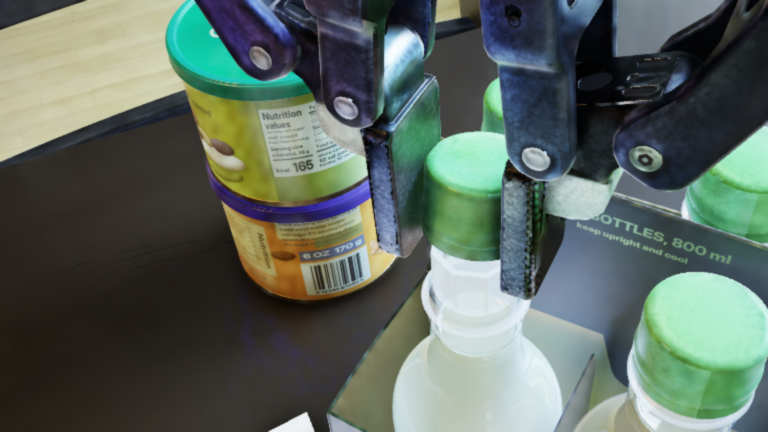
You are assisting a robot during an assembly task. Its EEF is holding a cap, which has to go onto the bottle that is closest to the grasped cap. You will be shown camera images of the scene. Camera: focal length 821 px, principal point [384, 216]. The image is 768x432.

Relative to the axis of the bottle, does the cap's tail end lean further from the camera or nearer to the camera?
Further

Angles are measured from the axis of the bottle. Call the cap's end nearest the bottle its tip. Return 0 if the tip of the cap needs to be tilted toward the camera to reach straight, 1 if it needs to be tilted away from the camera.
1

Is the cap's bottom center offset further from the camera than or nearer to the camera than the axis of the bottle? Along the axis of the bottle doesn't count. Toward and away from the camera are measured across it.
Further

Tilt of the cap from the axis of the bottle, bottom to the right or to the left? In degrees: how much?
3 degrees left

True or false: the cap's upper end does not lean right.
false

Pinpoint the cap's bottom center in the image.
[477, 224]

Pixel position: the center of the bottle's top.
[475, 243]

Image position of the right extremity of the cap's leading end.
[535, 226]

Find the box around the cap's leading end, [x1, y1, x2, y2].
[421, 190, 535, 262]

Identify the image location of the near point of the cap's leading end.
[478, 262]

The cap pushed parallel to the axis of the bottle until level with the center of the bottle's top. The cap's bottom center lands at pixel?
[477, 233]

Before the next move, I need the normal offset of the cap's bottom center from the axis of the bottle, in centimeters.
0.3
